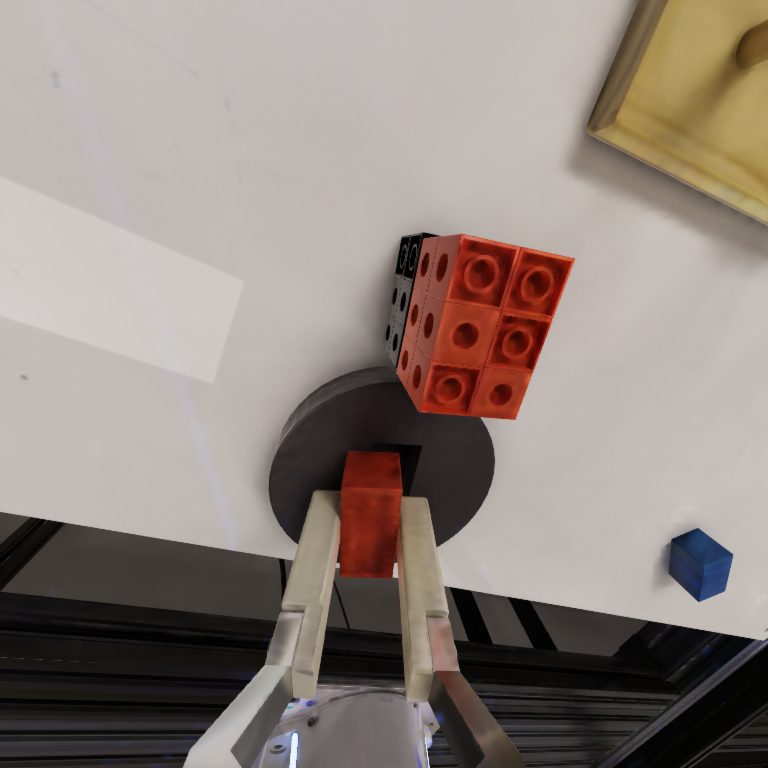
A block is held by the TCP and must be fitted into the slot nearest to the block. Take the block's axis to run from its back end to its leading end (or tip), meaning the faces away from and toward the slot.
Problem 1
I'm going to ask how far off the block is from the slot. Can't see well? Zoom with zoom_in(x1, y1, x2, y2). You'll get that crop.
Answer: zoom_in(300, 370, 480, 550)
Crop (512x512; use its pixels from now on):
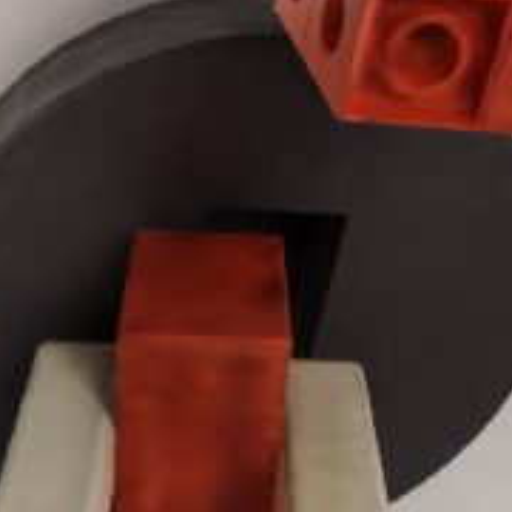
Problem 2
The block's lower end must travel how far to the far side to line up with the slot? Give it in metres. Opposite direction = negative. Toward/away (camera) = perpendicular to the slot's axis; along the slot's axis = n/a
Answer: +0.003
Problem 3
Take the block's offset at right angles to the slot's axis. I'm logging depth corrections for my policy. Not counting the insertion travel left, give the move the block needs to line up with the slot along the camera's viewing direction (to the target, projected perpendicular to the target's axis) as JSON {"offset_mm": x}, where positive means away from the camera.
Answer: {"offset_mm": 3}
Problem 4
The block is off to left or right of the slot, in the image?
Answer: Left
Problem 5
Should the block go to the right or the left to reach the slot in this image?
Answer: The right
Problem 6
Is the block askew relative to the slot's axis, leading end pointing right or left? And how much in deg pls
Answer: right, 9°
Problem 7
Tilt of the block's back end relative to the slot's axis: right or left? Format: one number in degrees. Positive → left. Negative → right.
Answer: +9
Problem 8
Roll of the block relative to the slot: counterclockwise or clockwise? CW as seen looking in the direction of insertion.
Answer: counterclockwise
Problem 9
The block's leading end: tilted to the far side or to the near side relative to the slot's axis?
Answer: far side
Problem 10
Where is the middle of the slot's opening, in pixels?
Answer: (250, 333)
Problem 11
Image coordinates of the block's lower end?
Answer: (200, 354)
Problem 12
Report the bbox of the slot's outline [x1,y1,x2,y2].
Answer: [161, 206, 348, 441]
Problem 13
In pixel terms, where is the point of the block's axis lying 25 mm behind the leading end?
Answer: (196, 455)
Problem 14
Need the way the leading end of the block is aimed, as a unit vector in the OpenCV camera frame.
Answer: [-0.01, -0.38, 0.92]
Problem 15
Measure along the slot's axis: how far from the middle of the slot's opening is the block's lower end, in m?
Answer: 0.006 m
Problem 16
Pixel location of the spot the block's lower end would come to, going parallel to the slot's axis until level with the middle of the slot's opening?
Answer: (197, 335)
